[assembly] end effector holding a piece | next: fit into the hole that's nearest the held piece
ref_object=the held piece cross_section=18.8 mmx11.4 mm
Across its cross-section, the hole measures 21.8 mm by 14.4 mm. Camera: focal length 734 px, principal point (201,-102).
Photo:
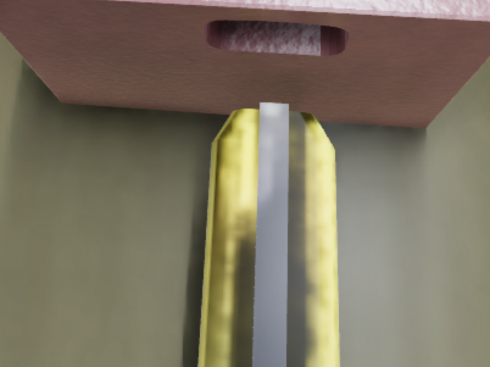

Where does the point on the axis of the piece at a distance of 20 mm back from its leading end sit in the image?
(270,250)

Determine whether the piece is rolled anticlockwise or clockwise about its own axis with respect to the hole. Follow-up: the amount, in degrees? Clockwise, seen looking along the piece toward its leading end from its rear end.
0°

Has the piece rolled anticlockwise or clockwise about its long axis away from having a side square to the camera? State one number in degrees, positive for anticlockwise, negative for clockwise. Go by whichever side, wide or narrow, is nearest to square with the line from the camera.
-2

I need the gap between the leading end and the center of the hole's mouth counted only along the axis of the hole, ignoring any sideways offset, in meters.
0.009

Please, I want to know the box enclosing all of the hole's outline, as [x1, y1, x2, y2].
[204, 20, 348, 55]

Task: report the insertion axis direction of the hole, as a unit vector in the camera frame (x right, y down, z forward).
[0.08, -0.87, 0.49]

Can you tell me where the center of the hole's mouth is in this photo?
(275,38)

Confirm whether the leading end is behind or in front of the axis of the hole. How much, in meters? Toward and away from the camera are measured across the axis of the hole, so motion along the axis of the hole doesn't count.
0.010 m behind

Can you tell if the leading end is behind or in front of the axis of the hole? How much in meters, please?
0.010 m behind

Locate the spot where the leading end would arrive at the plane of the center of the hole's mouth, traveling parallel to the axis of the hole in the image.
(275,58)

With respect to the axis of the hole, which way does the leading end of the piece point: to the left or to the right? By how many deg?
1° left

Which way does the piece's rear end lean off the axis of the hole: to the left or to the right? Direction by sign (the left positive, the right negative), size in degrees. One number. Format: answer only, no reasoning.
-1

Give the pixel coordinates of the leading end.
(273,113)
